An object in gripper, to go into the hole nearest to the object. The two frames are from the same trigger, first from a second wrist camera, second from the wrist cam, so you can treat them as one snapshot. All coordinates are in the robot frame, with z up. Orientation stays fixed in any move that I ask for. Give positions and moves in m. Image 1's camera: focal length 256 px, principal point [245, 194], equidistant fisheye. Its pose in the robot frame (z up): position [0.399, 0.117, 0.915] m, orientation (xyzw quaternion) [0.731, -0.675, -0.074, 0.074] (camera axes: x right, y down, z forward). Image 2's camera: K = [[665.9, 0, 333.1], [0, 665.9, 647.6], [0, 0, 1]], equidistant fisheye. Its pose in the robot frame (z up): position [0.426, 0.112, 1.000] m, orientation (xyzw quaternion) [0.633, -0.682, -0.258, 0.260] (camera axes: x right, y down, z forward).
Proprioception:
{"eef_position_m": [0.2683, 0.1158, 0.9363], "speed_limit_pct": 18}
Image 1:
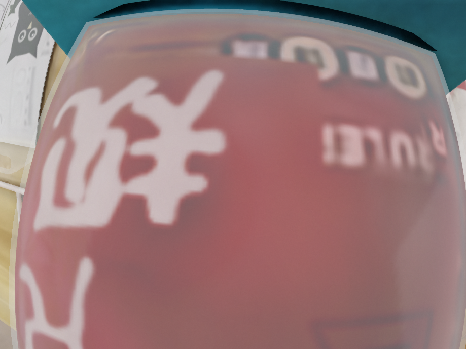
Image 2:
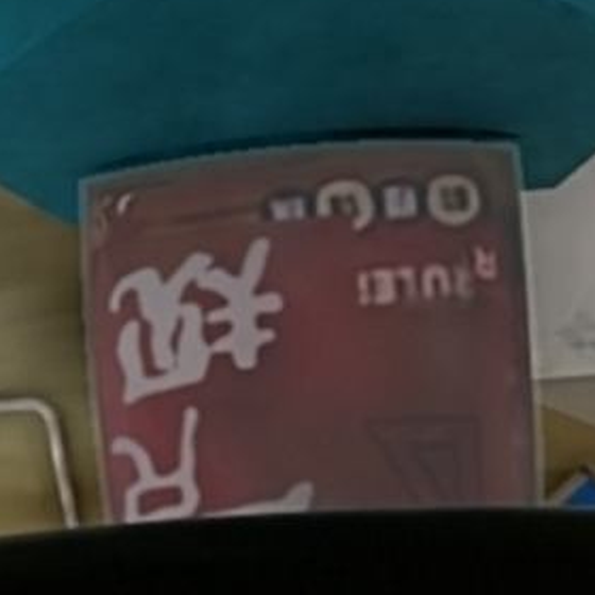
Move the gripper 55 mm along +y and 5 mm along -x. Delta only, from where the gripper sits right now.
[-0.0050, 0.0550, 0.0000]
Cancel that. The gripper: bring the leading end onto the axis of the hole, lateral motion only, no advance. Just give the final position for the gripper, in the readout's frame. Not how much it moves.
[0.2682, 0.1142, 0.9360]
